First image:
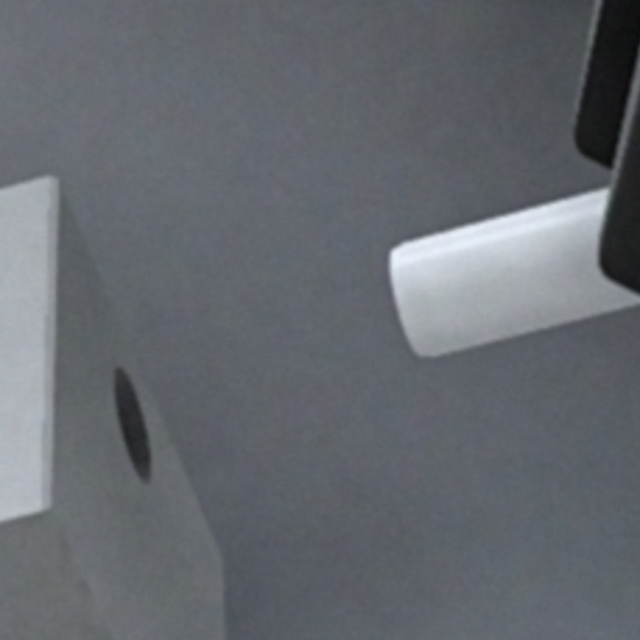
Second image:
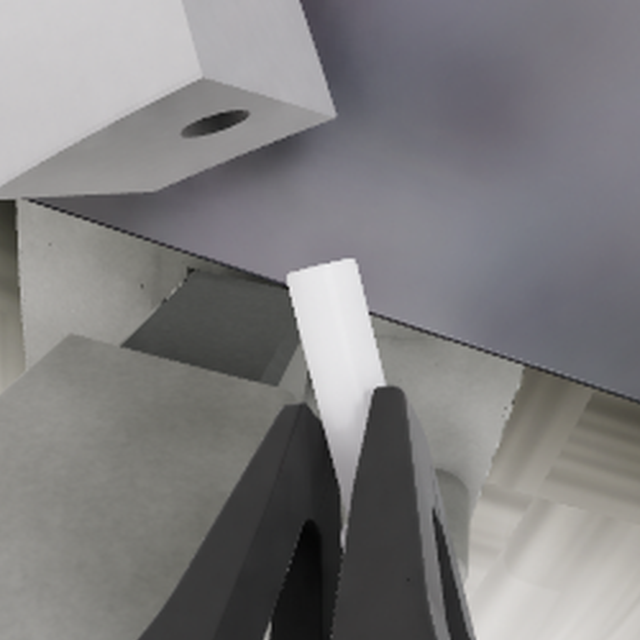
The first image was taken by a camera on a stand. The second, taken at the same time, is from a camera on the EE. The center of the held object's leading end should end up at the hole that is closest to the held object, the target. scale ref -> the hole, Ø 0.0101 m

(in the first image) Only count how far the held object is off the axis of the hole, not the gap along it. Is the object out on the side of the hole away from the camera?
Yes
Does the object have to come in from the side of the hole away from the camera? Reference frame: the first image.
Yes
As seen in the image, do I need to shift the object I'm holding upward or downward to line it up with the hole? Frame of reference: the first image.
downward
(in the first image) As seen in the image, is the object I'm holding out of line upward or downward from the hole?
upward
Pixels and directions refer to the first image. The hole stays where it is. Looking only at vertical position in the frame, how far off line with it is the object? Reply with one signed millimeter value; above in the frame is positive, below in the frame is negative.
+4.2 mm
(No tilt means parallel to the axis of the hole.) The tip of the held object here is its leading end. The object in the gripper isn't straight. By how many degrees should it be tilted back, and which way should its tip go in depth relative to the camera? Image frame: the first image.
4°, tip toward the camera
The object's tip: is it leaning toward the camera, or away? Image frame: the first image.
away
